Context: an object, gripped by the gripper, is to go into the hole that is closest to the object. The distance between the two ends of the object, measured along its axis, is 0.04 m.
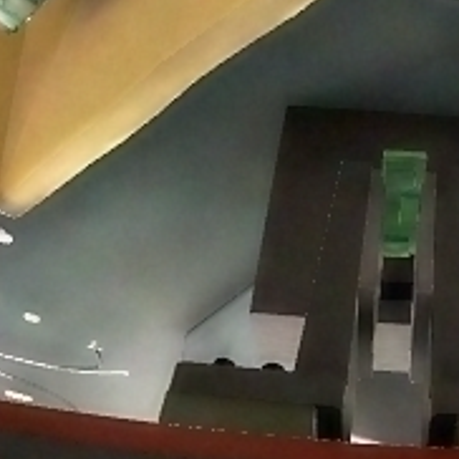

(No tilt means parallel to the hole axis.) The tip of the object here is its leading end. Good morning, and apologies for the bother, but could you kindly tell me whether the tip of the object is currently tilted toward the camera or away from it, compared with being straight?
Away
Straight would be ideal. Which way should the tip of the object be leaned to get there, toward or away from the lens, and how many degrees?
Toward the lens, 3°
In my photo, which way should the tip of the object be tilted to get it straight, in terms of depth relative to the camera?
Toward the camera
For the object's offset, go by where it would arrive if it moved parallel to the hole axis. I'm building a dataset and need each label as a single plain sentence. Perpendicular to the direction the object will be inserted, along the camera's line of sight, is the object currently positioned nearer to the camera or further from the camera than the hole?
It is positioned further from the camera.
